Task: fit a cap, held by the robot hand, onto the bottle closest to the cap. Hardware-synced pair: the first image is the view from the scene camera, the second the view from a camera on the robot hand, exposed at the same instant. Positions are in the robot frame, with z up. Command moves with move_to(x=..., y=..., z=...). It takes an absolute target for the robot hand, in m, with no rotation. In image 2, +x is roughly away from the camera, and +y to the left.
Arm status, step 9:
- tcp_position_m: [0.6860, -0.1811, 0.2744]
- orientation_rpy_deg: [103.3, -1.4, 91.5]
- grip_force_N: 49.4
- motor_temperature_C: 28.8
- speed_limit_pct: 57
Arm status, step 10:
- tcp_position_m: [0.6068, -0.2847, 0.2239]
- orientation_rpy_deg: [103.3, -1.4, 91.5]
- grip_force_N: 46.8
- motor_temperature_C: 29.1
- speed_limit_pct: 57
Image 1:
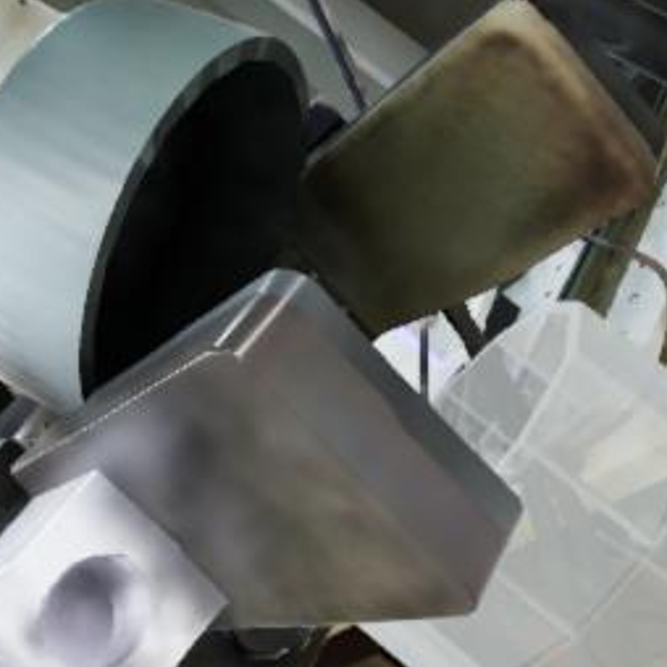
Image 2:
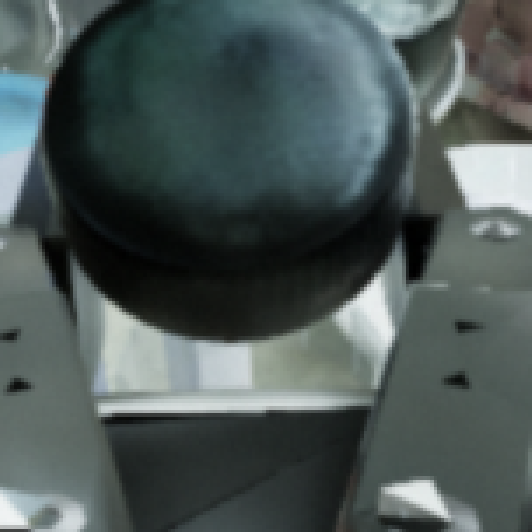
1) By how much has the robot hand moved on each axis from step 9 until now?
[-0.0792, -0.1036, -0.0505]
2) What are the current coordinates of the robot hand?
[0.6068, -0.2847, 0.2239]
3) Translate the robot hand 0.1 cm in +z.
move_to(x=0.6068, y=-0.2847, z=0.2249)
